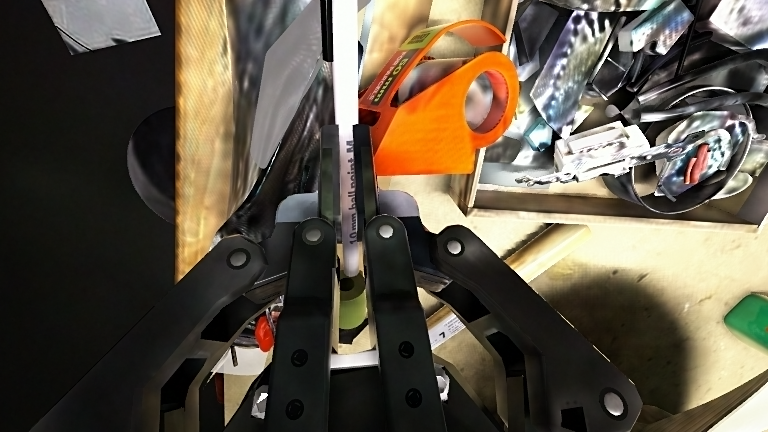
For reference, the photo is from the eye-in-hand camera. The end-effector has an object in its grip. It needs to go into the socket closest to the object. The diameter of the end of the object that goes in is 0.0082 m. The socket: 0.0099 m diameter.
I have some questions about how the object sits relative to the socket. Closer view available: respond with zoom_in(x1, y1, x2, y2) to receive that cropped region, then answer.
zoom_in(330, 220, 430, 320)
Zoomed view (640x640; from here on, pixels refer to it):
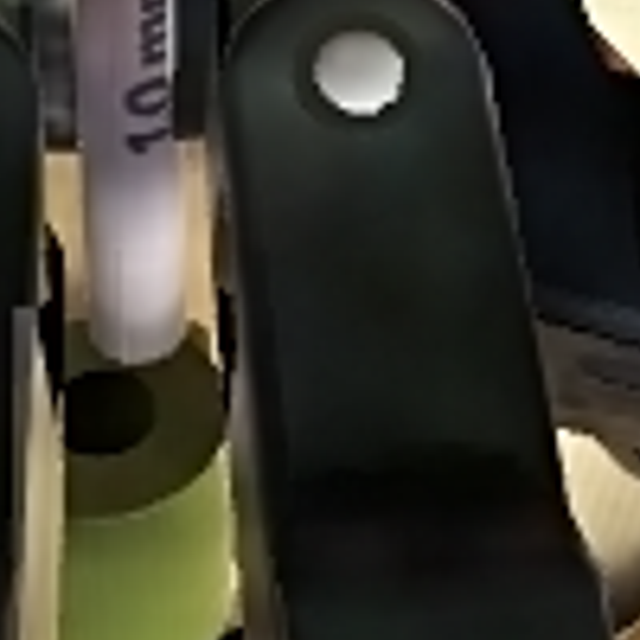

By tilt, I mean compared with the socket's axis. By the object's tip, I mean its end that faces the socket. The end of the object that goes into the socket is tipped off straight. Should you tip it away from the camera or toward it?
toward

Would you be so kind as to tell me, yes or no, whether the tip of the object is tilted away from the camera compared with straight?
Yes

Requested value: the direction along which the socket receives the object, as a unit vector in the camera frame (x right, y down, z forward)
[-0.03, 0.80, 0.60]

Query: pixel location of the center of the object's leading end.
[138, 328]

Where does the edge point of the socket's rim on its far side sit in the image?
[100, 369]

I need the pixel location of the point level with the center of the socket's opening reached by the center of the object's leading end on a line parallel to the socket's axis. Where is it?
[143, 439]

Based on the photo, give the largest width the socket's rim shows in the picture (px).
112

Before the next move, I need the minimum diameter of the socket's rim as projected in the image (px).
86

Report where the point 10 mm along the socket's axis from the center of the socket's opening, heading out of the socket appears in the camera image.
[97, 334]

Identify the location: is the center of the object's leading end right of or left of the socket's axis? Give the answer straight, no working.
right

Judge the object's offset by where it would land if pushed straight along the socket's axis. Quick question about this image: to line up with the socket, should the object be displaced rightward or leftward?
It should be displaced leftward.

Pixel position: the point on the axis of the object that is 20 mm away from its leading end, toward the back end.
[132, 155]

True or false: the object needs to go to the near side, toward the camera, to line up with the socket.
False

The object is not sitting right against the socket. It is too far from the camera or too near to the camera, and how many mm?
Too near to the camera, by 4 mm.

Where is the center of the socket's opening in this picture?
[102, 412]

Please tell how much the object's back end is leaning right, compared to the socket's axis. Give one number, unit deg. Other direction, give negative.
1

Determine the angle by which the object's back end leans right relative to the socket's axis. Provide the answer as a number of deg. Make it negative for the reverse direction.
1

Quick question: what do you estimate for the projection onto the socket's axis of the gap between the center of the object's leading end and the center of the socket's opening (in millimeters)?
14
